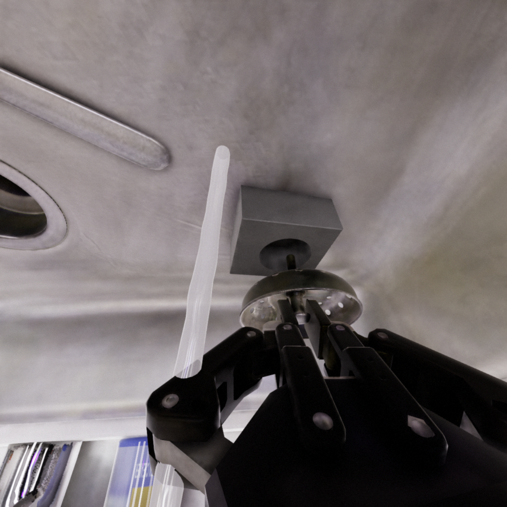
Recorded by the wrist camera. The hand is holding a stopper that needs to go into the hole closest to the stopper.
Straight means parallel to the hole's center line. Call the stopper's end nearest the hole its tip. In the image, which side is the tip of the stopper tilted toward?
Right

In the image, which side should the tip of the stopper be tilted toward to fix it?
Left

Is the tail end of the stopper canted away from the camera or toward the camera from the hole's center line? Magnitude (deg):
Toward, 1.1°

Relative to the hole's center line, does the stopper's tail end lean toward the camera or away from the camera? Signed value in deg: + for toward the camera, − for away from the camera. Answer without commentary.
1.1
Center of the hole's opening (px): (285, 256)
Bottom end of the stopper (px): (290, 256)
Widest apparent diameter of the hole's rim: 53 px
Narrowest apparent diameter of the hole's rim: 31 px
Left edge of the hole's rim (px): (259, 260)
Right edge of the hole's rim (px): (311, 251)
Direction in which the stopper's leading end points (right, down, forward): [-0.02, -0.78, 0.62]
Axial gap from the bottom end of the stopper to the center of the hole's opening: 0.7 mm
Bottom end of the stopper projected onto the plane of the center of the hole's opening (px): (290, 255)
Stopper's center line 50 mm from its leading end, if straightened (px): (301, 316)
